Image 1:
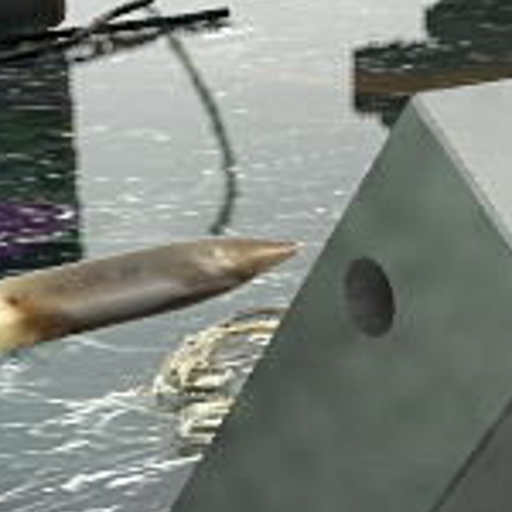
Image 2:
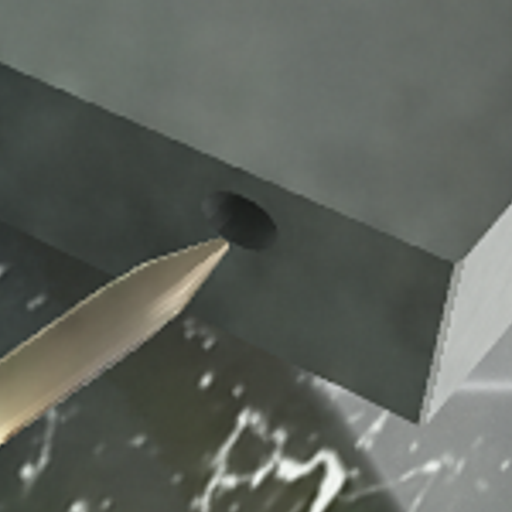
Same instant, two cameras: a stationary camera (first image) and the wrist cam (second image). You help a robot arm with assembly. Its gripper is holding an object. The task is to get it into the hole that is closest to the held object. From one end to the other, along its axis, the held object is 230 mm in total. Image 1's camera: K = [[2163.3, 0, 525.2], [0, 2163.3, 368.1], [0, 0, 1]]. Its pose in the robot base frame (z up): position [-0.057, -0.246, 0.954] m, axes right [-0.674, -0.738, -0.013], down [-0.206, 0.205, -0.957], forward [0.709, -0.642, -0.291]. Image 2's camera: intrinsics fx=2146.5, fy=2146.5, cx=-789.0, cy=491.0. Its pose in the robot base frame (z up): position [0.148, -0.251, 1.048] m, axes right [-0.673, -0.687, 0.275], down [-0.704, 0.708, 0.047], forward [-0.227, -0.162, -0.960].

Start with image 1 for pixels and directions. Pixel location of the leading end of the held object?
[294, 248]

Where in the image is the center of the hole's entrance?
[369, 297]

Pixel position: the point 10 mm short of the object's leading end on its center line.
[172, 275]

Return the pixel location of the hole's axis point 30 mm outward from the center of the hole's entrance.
[27, 377]

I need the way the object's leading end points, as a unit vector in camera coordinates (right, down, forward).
[0.85, -0.23, 0.47]

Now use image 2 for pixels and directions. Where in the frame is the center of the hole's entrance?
[240, 221]

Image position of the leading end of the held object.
[223, 243]

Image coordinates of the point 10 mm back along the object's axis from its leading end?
[121, 316]

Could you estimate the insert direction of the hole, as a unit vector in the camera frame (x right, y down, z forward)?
[0.69, -0.71, 0.16]

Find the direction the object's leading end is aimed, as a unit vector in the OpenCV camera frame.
[0.82, -0.55, 0.14]

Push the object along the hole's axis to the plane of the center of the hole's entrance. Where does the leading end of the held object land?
[266, 194]

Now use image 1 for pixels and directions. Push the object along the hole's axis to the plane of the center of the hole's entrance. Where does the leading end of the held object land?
[349, 236]

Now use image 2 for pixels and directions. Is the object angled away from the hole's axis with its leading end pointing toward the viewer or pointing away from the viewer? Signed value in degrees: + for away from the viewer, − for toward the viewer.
2

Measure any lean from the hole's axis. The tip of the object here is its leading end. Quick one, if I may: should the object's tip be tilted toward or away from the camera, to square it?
Toward

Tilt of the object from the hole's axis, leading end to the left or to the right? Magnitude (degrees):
12° right

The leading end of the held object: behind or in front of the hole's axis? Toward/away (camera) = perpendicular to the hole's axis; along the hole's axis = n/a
In front

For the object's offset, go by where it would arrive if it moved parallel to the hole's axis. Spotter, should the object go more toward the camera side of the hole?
No

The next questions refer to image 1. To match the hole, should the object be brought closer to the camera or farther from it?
Closer

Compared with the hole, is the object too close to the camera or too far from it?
Too far
